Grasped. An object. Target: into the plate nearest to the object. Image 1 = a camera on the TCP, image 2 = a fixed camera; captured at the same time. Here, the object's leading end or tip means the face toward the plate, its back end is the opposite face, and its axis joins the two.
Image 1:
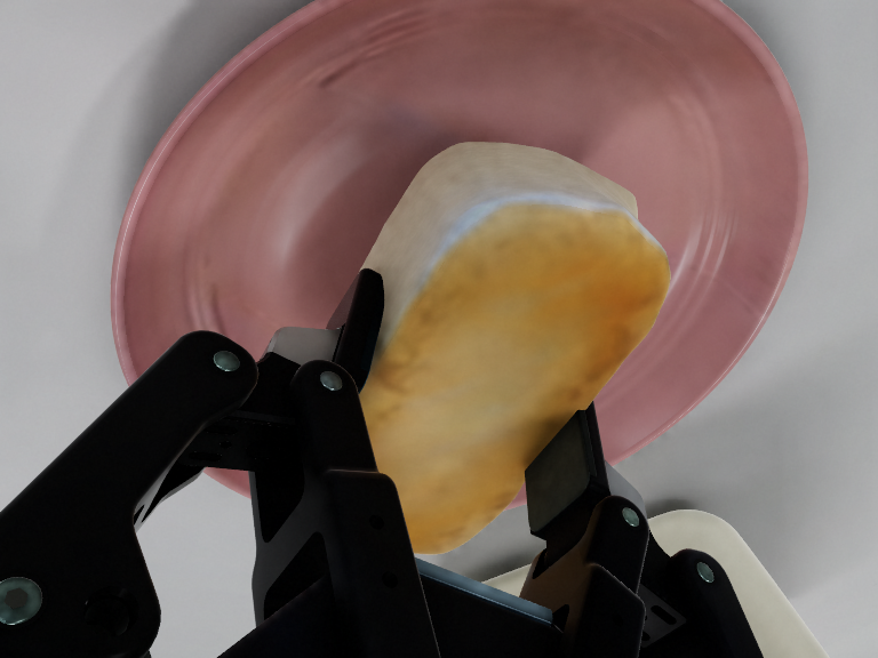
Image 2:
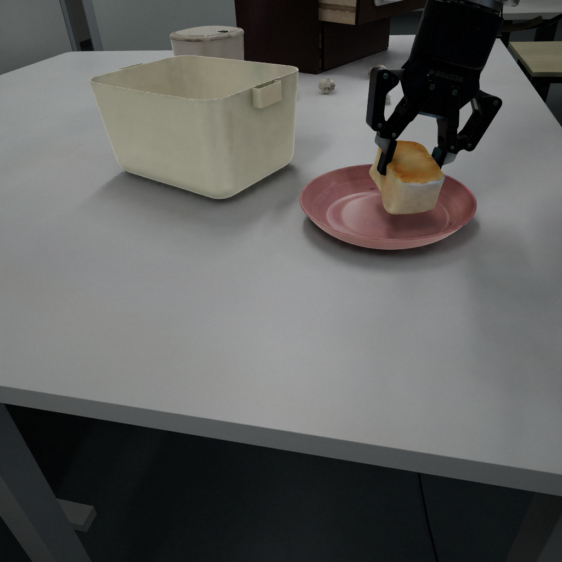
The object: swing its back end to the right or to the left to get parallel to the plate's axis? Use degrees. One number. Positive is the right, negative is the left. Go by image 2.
-5
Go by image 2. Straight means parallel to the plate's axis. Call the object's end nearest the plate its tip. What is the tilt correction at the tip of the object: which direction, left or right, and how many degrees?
Right, 5°
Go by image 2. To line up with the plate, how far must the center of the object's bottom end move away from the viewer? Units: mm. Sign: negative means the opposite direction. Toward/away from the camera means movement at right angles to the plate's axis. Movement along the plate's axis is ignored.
-4.2
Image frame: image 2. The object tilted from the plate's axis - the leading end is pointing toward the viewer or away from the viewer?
Away
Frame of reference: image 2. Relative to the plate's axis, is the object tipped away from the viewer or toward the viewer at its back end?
Toward
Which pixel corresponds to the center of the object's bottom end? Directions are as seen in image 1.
[443, 320]
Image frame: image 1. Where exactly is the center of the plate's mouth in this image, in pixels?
[485, 324]
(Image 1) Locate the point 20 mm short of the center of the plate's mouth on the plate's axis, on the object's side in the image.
[506, 372]
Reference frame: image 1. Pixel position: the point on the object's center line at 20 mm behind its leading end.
[461, 365]
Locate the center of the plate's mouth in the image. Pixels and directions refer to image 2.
[385, 196]
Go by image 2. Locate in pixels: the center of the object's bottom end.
[401, 190]
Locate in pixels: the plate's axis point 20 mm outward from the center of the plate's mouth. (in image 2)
[386, 180]
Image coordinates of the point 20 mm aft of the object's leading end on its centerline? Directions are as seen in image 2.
[404, 174]
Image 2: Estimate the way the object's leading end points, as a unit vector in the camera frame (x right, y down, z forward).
[-0.02, 0.77, 0.64]
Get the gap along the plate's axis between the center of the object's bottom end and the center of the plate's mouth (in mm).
6.6
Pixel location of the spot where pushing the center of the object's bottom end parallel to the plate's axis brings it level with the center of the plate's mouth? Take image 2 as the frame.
[400, 195]
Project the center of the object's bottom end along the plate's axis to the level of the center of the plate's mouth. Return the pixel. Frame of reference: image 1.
[438, 305]
